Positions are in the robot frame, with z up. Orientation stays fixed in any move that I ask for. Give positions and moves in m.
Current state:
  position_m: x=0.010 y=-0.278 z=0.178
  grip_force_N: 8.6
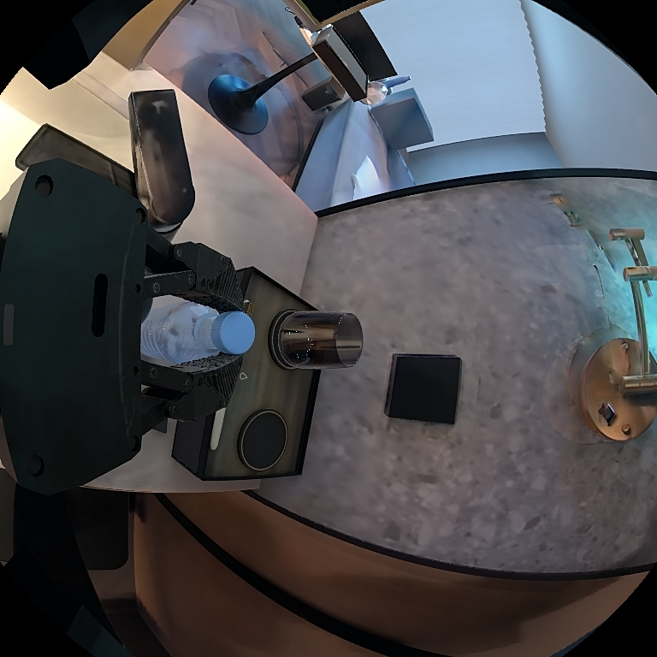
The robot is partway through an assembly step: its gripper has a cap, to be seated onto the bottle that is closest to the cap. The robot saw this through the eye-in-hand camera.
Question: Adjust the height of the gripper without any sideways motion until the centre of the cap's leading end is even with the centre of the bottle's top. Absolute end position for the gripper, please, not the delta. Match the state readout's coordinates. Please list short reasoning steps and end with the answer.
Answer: Now at x=0.010 y=-0.278 z=0.178
Move by x=0.000 y=0.000 z=-0.015
x: 0.010 + 0.000 = 0.010
y: -0.278 + 0.000 = -0.278
z: 0.178 - 0.015 = 0.163
Answer: x=0.010 y=-0.278 z=0.163
